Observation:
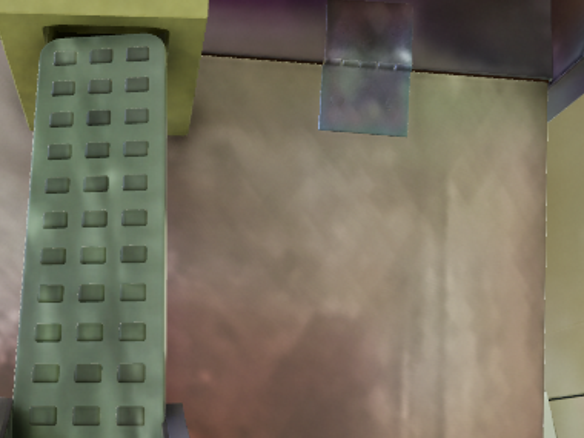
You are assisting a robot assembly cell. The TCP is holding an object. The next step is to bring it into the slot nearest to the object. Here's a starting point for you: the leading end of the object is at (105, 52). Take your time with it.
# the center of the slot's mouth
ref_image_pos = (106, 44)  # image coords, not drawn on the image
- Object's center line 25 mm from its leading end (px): (103, 108)
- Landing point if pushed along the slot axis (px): (105, 45)
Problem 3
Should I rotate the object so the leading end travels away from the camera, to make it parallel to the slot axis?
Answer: No
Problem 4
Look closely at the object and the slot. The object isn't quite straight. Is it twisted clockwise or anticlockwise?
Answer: anticlockwise
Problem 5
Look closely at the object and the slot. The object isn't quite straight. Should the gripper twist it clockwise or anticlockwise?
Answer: clockwise
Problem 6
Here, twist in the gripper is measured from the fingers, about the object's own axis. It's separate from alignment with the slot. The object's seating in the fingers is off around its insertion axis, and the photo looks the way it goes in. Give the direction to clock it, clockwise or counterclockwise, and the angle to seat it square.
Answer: clockwise, 8°
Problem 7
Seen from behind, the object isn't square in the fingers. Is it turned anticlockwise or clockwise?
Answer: anticlockwise
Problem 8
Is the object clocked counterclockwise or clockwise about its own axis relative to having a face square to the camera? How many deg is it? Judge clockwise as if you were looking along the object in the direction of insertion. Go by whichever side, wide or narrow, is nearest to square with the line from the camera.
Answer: 9 degrees counterclockwise
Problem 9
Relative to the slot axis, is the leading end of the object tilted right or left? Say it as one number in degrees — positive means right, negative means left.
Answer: -1
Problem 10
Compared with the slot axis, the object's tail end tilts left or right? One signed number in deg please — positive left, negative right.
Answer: -1
